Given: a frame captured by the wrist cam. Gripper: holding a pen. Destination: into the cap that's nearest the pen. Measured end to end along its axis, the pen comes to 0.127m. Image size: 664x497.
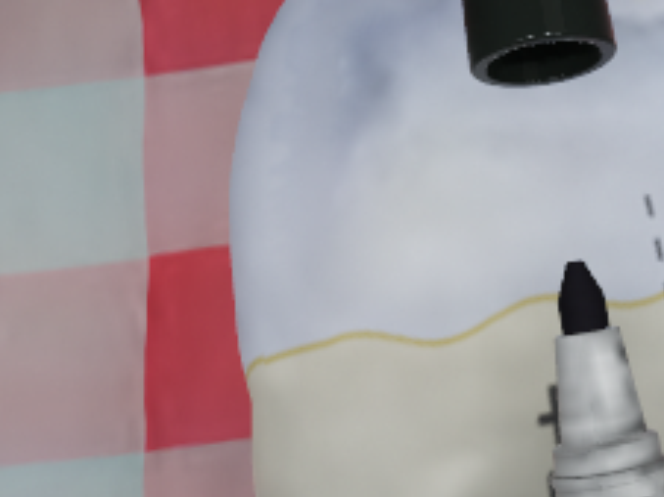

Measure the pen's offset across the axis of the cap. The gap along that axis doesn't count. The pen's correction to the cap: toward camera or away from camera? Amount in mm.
Toward camera, 1.6 mm.

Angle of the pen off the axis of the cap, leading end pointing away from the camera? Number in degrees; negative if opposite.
-11

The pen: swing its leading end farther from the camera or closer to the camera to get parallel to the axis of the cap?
farther
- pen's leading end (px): (574, 260)
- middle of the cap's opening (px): (544, 62)
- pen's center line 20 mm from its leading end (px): (606, 449)
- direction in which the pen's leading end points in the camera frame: [-0.17, -0.98, 0.09]
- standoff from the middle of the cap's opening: 2.19 cm
